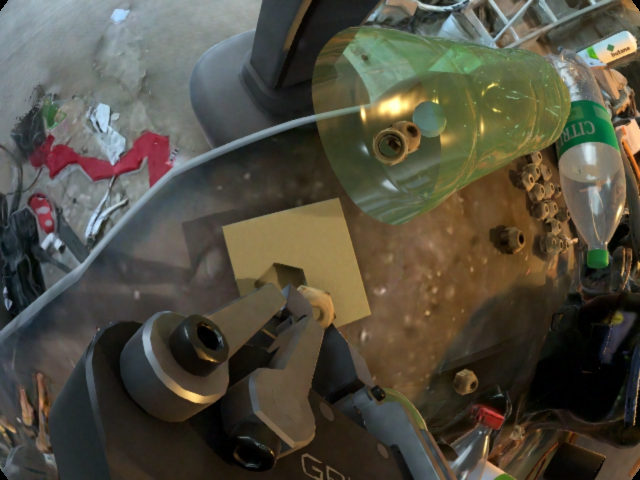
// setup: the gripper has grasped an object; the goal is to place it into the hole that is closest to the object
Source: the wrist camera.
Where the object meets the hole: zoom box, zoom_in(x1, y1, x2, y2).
zoom_in(210, 220, 370, 380)
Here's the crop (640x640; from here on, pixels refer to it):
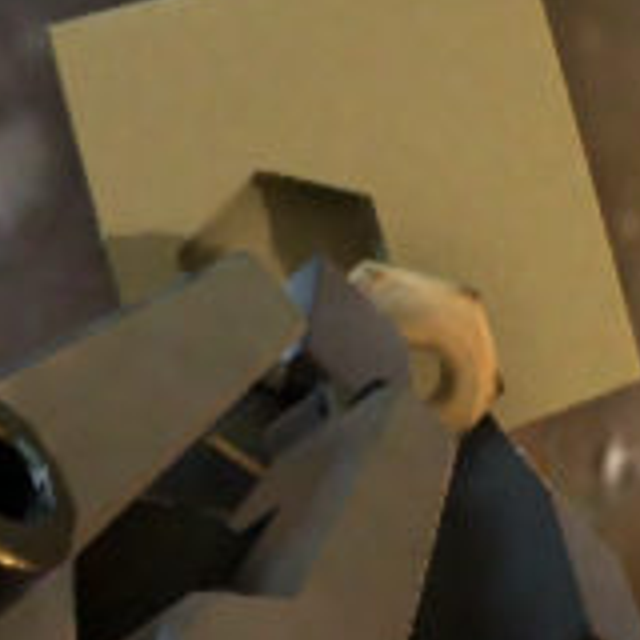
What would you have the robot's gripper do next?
Swing the object's rear end 2.1° to the right and 2.7° toward the top of the picture, pivoting on its leading end. Shift the object 12.7 mm to the left and 9.8 mm toward the top of the picture. Then slide it straight in.
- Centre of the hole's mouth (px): [290, 279]
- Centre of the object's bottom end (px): [390, 354]
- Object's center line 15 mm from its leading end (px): [411, 379]
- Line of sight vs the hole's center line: 8.8°
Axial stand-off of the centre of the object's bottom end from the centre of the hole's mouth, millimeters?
Can't tell exactly when looking along the axis: probably 0 to 12 mm. A side view would help.
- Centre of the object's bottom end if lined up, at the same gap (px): [298, 285]
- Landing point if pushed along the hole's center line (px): [377, 345]
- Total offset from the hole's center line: 16.1 mm
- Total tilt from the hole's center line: 3.4°
